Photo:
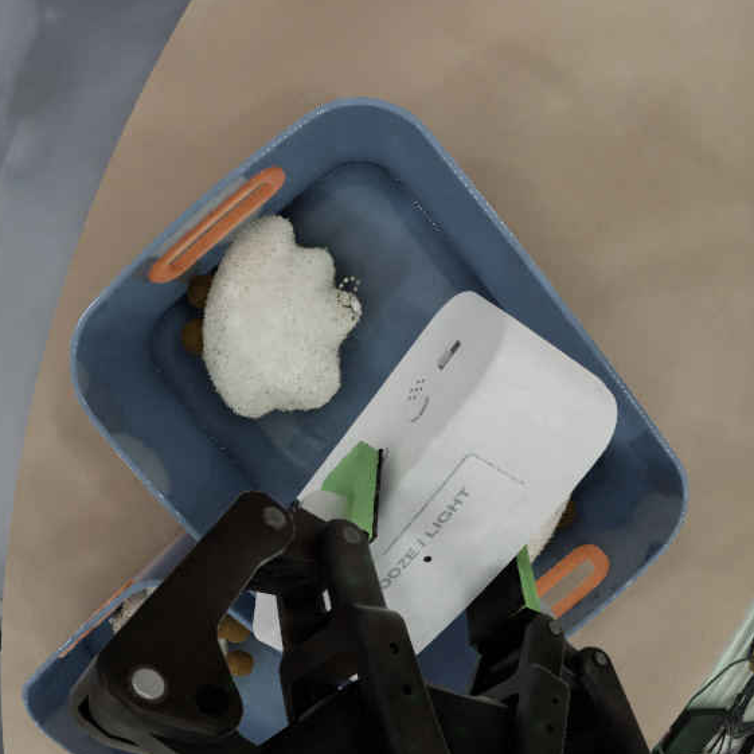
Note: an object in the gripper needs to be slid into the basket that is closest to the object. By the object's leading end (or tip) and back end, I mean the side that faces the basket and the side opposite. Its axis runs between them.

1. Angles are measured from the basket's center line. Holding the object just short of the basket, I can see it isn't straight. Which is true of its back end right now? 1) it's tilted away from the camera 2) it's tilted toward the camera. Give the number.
1

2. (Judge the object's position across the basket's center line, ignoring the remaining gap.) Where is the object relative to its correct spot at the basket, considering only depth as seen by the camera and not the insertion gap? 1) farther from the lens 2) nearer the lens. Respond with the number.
2

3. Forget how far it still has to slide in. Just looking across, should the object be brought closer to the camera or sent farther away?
farther away

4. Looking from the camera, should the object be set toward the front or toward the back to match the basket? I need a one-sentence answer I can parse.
It should be set toward the back.
